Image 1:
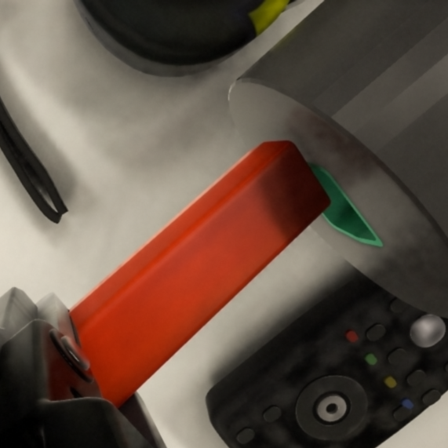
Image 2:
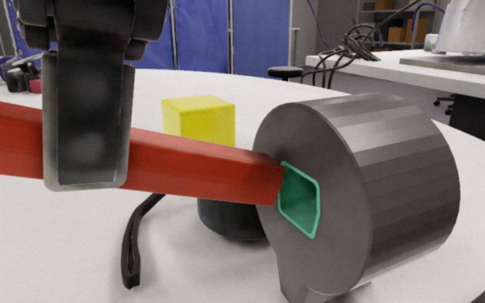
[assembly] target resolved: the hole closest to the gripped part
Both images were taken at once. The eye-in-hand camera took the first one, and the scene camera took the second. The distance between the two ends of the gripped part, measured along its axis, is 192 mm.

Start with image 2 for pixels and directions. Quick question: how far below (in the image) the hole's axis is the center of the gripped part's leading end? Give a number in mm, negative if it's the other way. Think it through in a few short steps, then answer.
Leading end at (268, 179), hole at (296, 198)
Gap along the axis ≈ 4.9 mm
Pushed straight in, it lands at (278, 176)
Its miss has a component of 25.5 px up in the image
Scale that way ≈ 2.53 px/mm
Offset = 25.5 / 2.53 = 10.1 mm
Answer: -10.1
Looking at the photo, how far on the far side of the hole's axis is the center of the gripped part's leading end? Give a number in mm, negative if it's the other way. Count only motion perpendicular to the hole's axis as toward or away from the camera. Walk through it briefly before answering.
Image 2: leading end at (268, 179), hole at (296, 198)
Image 1: leading end at (288, 176), hole at (329, 201)
Let g be the gap along the axis, d the offset away from image 2's camera, and s the offset downward in image 2
s ≈ -10.1 mm
In image 2 it looks 8.7 mm out along the axis: 0.84 g + 0.54 d + 0.02 s = 8.7
In image 1 it looks -10.2 mm across the axis (down is positive): -0.99 d + 0.14 s = -10.2
Solving: g = 4.9 mm, d = 8.9 mm
Answer: 8.9
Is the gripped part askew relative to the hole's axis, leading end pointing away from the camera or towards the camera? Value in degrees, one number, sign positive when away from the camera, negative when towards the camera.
7
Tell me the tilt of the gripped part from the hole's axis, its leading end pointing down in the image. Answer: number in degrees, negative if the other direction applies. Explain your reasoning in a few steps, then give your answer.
Leading end at (268, 179)
50 mm back along its center line: (146, 159)
If it were straight, that would be at (145, 207)
The difference has a component of 45.2 px up in the image
At about 2.92 px/mm, that's 45.2 / 2.92 = 15.5 mm
Its rear end leans asin(15.5 / 50) = 18° that way, so its leading end points down in the image
Answer: 18
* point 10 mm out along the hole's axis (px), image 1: (296, 228)
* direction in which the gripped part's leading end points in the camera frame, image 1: [0.74, -0.64, 0.19]
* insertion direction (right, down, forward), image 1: [0.74, -0.65, -0.14]
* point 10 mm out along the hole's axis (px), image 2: (275, 204)
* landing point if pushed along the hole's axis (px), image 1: (305, 162)
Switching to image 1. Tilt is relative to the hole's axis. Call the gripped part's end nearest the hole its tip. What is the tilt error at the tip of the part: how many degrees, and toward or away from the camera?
19° away from the camera
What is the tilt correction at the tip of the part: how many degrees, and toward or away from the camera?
19° toward the camera
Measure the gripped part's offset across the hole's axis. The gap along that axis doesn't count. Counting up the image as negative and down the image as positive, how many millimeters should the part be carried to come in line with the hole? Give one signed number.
+10.6 mm
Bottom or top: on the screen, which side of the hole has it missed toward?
top
